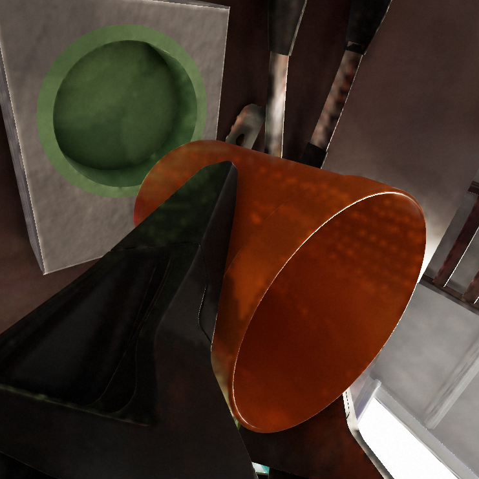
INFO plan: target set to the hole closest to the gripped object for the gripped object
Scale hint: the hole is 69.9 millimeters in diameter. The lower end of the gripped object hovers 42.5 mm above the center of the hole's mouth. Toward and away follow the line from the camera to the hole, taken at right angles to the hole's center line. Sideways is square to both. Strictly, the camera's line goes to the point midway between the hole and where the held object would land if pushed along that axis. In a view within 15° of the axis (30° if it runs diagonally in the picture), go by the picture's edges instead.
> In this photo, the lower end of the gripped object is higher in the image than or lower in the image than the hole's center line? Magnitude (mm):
10.5 mm lower
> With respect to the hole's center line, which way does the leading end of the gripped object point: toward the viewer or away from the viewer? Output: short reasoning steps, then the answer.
Leading end at [198, 205]
50 mm back along its center line: [267, 259]
If it were straight, that would be at [271, 271]
The difference has a component of 9.4 px toward the viewer
At about 1.43 px/mm, that's 9.4 / 1.43 = 6.6 mm
Its back end leans asin(6.6 / 50) = 8° that way, so its leading end points away from the viewer
Answer: away
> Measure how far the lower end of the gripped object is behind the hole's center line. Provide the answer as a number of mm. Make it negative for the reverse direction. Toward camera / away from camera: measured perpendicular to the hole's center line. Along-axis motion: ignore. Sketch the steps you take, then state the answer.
Leading end at [198, 205], hole at [133, 120]
Gap along the axis ≈ 42.5 mm
Pushed straight in, it lands at [156, 167]
Its miss has a component of 47.4 px away from the viewer
Scale that way ≈ 1.75 px/mm
Offset = 47.4 / 1.75 = 27.1 mm
Answer: 27.1
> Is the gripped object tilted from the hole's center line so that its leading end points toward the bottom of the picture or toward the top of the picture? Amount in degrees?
3° down
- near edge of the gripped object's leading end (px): [150, 167]
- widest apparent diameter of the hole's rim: 150 px
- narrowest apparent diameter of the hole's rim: 141 px
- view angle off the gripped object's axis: 38°
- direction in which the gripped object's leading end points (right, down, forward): [-0.56, -0.37, 0.74]
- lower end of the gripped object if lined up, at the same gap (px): [177, 155]
